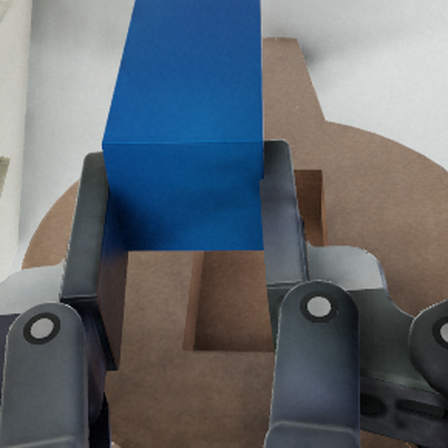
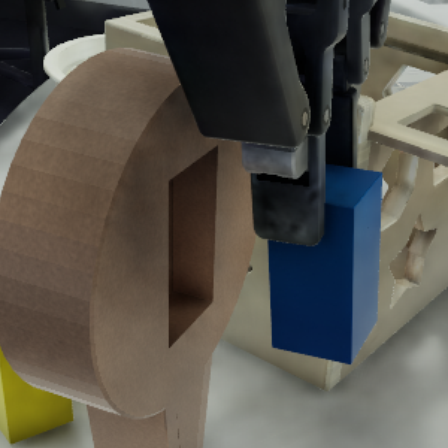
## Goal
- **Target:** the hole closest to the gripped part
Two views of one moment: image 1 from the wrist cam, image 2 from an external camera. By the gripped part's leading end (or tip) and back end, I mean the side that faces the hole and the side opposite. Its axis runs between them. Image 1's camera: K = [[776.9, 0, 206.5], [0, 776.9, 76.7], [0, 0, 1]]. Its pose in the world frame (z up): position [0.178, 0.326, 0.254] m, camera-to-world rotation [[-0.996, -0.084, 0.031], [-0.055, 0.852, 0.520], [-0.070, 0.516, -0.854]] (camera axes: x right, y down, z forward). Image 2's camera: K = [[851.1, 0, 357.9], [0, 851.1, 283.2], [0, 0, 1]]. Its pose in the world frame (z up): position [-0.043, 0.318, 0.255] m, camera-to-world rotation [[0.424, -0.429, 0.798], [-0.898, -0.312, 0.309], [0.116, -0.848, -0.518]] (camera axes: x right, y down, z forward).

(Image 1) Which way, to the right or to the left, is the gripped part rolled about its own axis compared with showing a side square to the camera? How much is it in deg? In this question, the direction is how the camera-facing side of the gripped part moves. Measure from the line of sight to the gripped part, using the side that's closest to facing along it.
Left, 6 deg

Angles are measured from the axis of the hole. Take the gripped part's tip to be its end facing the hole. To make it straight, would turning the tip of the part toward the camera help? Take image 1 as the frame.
Yes

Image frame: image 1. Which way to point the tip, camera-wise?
Toward the camera.

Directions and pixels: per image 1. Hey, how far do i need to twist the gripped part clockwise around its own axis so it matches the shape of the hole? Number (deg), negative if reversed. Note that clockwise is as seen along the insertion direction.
1

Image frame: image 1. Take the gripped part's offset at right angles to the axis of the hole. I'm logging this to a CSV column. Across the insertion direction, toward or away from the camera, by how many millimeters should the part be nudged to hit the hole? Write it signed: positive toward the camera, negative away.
2.2

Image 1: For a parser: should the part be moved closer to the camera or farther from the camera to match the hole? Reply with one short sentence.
It should be moved closer to the camera.
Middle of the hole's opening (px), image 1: [261, 248]
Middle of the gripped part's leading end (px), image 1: [200, 153]
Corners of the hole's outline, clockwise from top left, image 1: [203, 170], [321, 169], [338, 353], [181, 350]
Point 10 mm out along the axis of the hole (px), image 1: [259, 217]
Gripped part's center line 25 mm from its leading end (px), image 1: [192, 65]
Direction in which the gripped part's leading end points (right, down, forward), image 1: [0.06, 0.80, 0.59]
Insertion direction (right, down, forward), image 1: [0.07, 0.86, 0.51]
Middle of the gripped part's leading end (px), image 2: [285, 254]
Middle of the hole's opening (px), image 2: [193, 247]
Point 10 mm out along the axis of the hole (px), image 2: [220, 255]
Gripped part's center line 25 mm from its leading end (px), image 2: [355, 267]
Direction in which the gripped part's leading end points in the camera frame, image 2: [-0.95, -0.18, 0.27]
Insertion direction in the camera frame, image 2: [-0.94, -0.26, 0.21]
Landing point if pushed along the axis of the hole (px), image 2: [210, 234]
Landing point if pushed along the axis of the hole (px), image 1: [208, 245]

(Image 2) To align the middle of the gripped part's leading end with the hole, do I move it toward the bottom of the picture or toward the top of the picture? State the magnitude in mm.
Down, 6.0 mm
